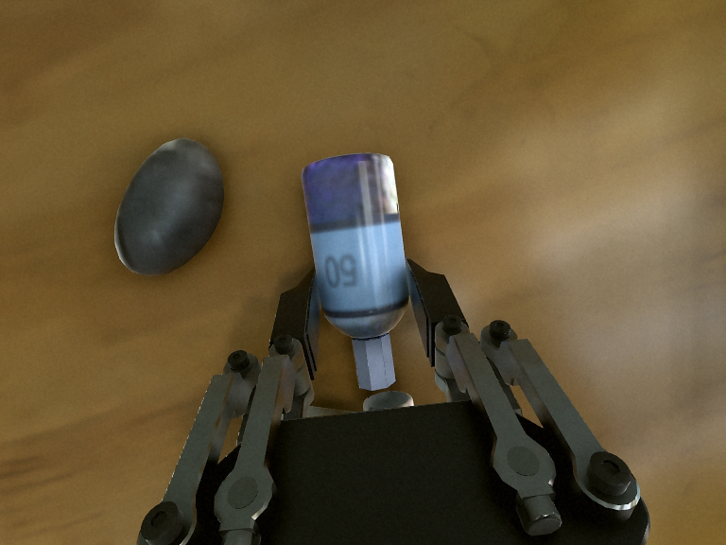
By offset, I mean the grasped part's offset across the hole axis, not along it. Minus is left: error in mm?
-3.9 mm
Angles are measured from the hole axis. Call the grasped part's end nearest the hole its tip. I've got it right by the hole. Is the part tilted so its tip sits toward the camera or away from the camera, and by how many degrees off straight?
Tip away from the camera, 6°
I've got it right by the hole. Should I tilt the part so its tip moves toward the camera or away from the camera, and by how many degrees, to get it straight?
Tip toward the camera, 6°
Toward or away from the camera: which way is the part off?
Away from the camera
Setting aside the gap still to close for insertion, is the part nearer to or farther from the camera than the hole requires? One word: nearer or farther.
farther
